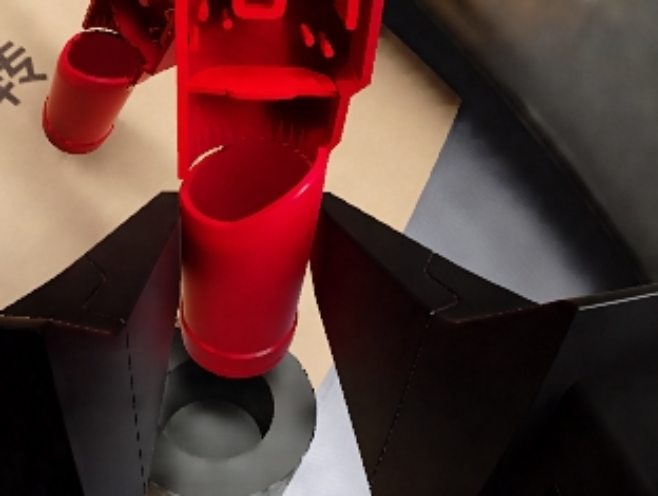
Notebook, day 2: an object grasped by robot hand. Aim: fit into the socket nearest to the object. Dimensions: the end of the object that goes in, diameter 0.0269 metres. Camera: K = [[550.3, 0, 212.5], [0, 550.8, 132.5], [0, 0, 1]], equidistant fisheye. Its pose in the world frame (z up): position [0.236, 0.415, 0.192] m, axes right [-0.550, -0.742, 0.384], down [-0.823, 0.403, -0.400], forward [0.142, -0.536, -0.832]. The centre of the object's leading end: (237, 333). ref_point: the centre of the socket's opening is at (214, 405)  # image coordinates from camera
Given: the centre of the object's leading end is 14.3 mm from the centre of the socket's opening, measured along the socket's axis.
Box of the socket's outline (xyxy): [155, 354, 274, 459]
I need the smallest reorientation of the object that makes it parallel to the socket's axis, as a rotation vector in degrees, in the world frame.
[-2, -3, 1]
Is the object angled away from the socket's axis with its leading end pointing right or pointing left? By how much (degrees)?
Right, 1°
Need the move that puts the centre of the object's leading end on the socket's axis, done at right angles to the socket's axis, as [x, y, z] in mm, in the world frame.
[-5.3, 12.3, 3.4]
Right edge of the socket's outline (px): (274, 410)
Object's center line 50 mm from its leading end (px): (251, 169)
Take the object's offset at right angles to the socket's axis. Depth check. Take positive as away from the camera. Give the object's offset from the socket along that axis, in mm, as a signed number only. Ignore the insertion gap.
+13.3
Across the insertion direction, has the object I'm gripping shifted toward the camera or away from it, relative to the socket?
It has shifted away from the camera.
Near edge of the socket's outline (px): (208, 459)
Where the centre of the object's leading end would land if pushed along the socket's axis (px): (233, 360)
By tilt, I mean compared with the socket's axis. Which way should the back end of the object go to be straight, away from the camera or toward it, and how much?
Toward the camera, 4 degrees.
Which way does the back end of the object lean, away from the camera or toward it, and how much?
Away from the camera, 4 degrees.
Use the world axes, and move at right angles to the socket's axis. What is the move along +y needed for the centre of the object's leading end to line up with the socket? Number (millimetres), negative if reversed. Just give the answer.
12.3
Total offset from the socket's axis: 13.8 mm
